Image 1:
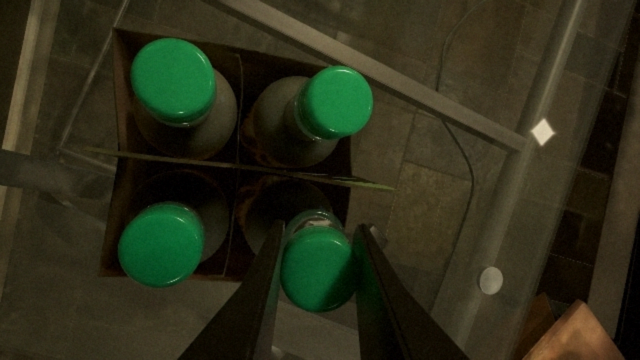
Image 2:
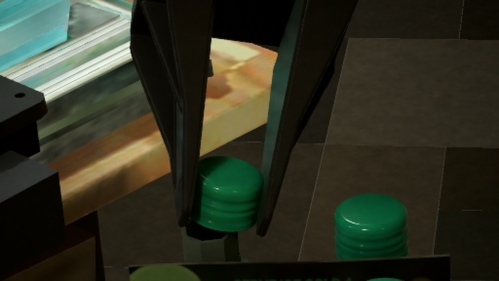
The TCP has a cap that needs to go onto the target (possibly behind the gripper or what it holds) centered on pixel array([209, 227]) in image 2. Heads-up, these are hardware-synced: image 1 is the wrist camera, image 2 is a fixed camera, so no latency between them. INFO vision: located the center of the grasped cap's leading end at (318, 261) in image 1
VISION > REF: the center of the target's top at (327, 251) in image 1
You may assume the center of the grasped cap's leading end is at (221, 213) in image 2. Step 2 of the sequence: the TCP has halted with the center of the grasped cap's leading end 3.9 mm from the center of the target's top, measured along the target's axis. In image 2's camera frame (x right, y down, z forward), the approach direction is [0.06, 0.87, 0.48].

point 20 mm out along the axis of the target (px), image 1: (346, 265)
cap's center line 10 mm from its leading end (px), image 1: (319, 269)
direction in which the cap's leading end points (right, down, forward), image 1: [-0.04, -0.04, 1.00]
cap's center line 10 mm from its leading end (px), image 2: (225, 188)
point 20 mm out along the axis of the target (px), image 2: (204, 177)
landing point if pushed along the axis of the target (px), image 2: (221, 223)
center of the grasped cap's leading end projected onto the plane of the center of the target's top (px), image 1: (315, 258)

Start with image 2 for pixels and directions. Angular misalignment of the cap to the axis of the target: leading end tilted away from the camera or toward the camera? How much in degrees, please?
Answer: 1° toward

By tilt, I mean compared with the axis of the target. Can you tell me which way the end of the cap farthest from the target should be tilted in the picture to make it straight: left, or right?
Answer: Left

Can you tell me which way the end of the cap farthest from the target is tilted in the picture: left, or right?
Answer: Right

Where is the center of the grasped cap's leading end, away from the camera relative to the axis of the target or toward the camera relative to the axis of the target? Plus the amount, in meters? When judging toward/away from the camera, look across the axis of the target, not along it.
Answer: 0.002 m away
